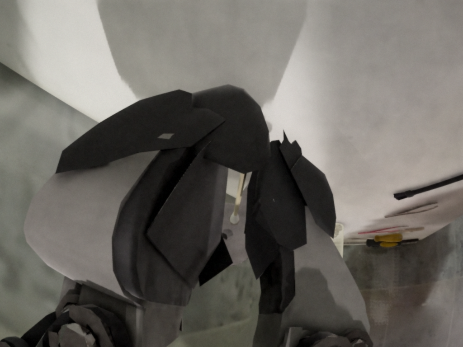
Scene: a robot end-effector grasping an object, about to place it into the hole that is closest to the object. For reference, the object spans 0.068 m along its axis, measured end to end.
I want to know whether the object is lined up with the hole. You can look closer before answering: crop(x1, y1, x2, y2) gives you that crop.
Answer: crop(180, 180, 280, 280)
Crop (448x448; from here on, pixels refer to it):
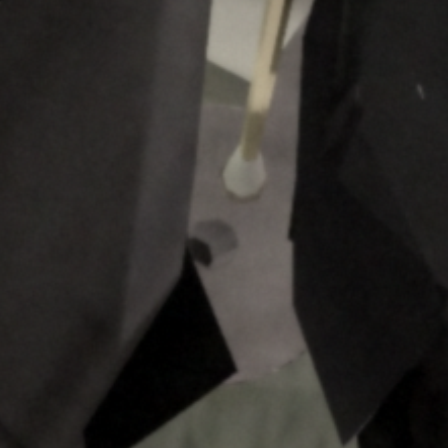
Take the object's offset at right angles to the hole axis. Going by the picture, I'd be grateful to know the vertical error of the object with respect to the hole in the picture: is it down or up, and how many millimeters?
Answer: Up, 4.8 mm
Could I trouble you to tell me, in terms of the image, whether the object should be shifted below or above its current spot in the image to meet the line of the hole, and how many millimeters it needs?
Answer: Below, 4.8 mm
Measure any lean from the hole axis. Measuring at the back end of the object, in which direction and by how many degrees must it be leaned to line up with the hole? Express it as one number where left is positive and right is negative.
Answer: -4.9°
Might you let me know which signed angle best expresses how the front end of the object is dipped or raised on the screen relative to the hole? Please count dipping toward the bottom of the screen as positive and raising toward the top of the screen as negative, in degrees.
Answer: +10.2°
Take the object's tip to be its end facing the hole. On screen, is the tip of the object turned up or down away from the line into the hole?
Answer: down
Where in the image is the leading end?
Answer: (241, 189)
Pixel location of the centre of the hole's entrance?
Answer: (213, 243)
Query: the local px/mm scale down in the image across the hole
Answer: 7.2
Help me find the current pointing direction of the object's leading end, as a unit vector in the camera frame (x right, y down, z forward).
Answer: [-0.06, 0.52, 0.85]
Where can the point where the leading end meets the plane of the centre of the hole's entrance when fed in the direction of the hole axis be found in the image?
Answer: (219, 208)
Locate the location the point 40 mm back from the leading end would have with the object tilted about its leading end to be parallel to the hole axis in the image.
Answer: (319, 118)
